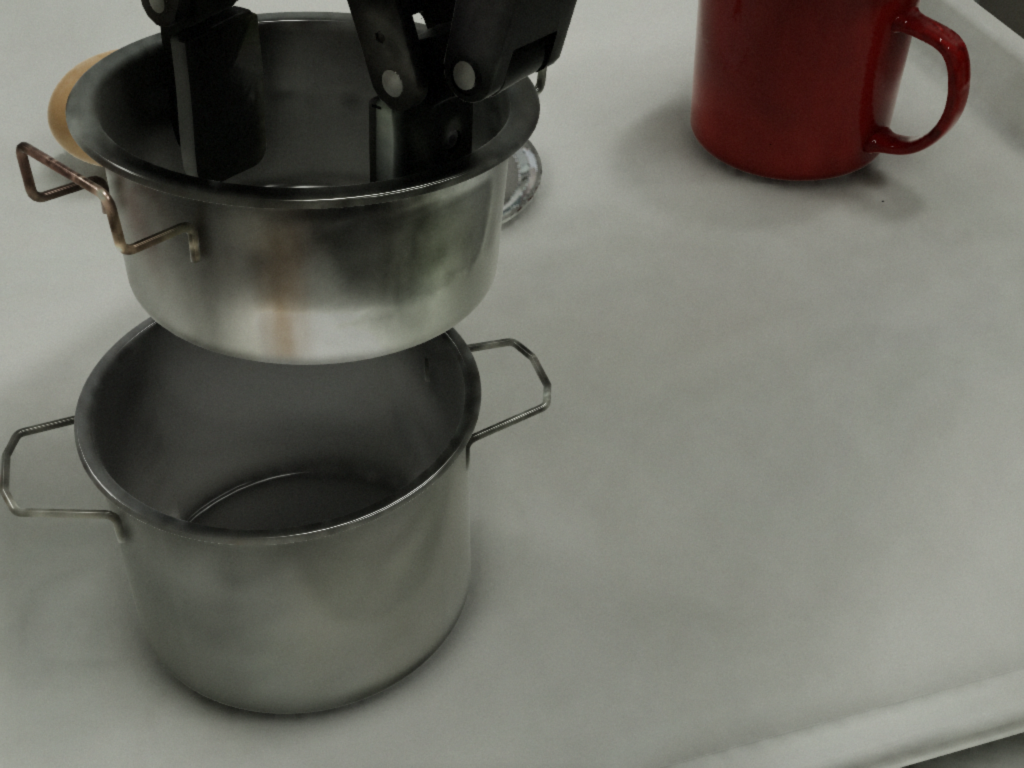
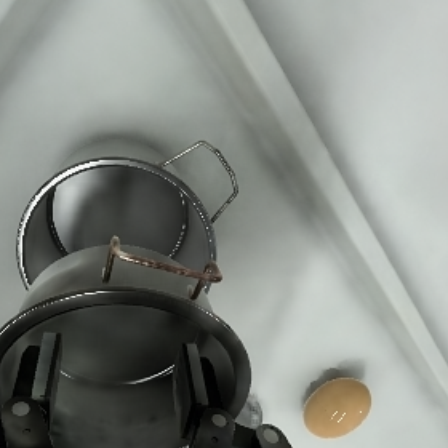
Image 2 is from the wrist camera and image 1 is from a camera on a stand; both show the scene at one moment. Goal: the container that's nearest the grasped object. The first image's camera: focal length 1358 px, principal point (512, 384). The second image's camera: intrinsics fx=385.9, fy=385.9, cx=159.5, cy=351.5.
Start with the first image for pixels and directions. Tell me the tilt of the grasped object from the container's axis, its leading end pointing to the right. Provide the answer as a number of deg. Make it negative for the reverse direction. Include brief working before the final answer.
Leading end at (315, 271)
30 mm back along its center line: (310, 155)
If it were straight, that would be at (303, 161)
The difference has a component of 8.2 px to the right
At about 4.51 px/mm, that's 8.2 / 4.51 = 1.8 mm
Its back end leans asin(1.8 / 30) = 3° that way, so its leading end points to the left
So: -3
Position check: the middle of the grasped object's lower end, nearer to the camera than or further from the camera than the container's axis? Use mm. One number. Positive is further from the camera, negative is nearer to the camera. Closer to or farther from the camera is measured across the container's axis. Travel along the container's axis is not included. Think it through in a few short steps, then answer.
The first image: leading end at (315, 271), container at (280, 392)
The second image: leading end at (118, 325), container at (119, 266)
Let g be the gap along the axis, d the offset away from the first image's camera, and s the offset to the right in the first image
s ≈ 12.0 mm
In the first image it looks 27.2 mm out along the axis: 0.76 g + 0.64 d - 0.02 s = 27.2
In the second image it looks -0.5 mm across the axis (right is positive): 0.64 d - 0.77 s = -0.5
Solving: g = 24.6 mm, d = 13.7 mm
So: 13.7
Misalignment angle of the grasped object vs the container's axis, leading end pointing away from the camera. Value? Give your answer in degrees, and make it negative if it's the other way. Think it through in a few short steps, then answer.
If it were straight, the grasped object would be seen about 55° from end-on
It's seen about 60° from end-on
Its back end leans 60 - 55 = 5° further from the camera, so its leading end points nearer to the camera
So: -5
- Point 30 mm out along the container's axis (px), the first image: (265, 291)
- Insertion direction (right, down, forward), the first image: [0.00, 0.76, 0.65]
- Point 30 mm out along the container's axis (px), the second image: (119, 297)
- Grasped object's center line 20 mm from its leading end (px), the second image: (119, 355)
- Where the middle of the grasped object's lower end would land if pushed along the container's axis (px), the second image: (118, 299)
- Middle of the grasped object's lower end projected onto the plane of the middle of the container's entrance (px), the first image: (325, 351)
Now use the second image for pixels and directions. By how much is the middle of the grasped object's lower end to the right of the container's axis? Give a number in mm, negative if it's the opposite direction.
-0.4
